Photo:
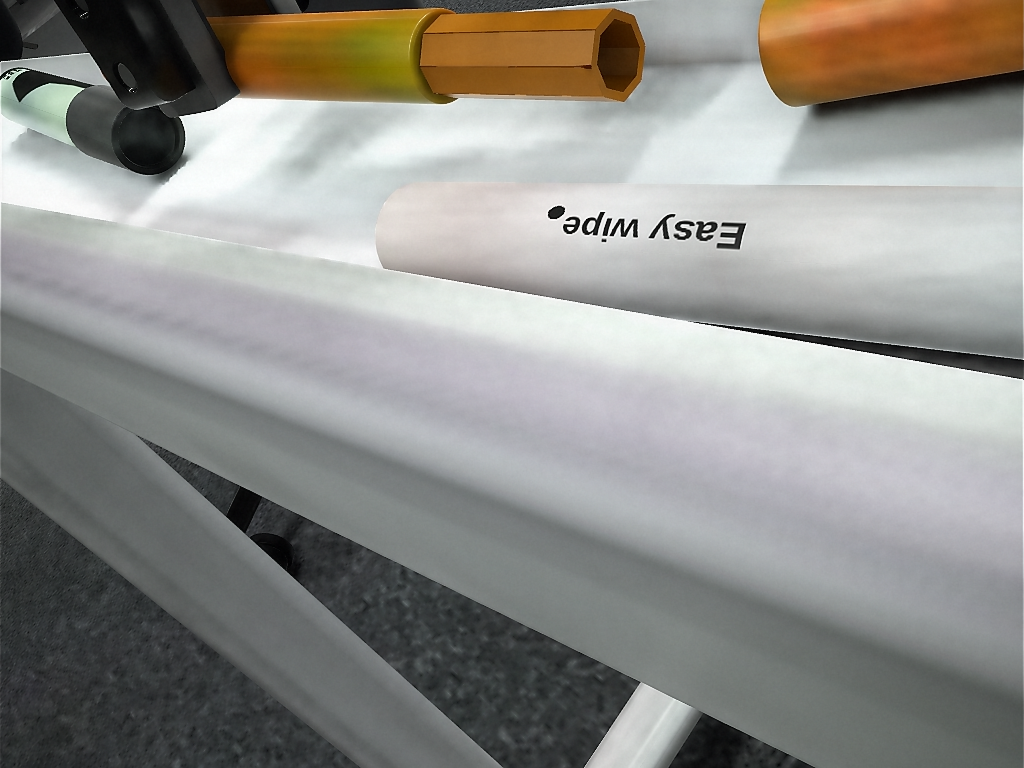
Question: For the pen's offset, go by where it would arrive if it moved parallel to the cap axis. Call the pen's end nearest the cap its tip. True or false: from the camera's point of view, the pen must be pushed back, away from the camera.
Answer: True
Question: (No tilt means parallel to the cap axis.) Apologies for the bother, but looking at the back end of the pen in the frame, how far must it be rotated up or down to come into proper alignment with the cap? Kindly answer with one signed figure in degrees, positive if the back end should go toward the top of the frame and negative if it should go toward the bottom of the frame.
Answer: -9°
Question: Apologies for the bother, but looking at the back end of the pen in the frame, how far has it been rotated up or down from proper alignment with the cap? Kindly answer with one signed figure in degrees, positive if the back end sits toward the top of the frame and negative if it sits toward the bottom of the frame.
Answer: +9°
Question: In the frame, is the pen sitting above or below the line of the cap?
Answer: Above
